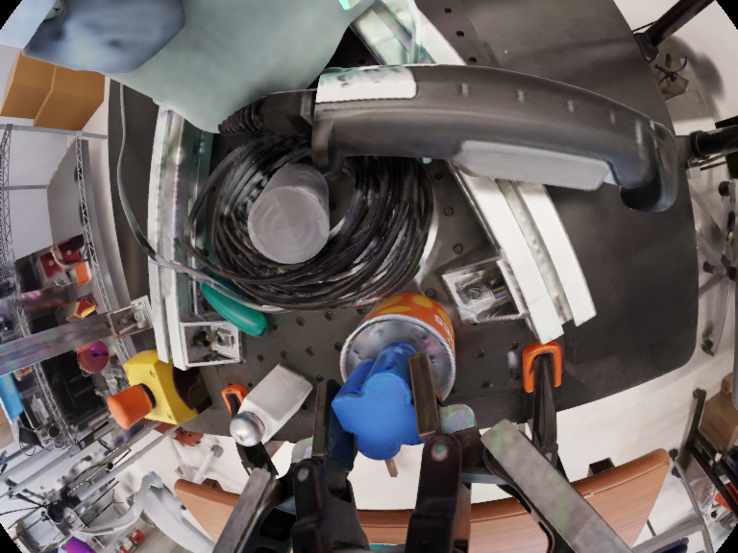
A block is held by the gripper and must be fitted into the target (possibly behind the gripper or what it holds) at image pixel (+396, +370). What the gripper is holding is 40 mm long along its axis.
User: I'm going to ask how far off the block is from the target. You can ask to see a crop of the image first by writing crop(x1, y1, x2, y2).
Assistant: crop(310, 280, 480, 450)
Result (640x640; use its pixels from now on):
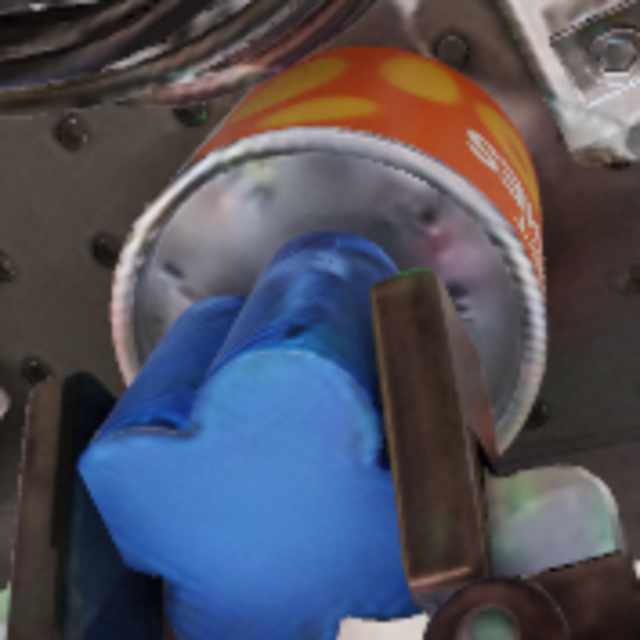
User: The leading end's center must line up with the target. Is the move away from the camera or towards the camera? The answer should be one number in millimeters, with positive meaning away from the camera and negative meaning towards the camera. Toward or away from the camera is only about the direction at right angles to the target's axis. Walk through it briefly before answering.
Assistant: Leading end at x=317, y=377, target at x=322, y=340
Gap along the axis ≈ 9.5 mm
Pushed straight in, it lands at x=327, y=346
Its miss has a component of 3.4 px away from the camera
Scale that way ≈ 5.98 px/mm
Offset = 3.4 / 5.98 = 0.6 mm
So: -0.6
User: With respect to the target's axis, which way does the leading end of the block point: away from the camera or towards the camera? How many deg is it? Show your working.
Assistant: If it were straight, the block would be seen about 31° from end-on
It's seen about 26° from end-on
Its back end leans 31 - 26 = 5° towards the camera, so its leading end points away from the camera
So: away, 5°
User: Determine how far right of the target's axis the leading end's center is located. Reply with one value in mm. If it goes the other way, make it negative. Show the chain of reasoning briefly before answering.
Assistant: Leading end at x=317, y=377, target at x=322, y=340
Gap along the axis ≈ 9.5 mm
Pushed straight in, it lands at x=327, y=346
Its miss has a component of 6.4 px right
Scale that way ≈ 6.88 px/mm
Offset = 6.4 / 6.88 = 0.9 mm
So: 0.9
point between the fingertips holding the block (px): x=254, y=365
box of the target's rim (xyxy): [132, 153, 521, 500]
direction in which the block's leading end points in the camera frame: [0.21, -0.09, 0.97]
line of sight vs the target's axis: 29°
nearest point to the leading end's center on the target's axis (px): x=312, y=372
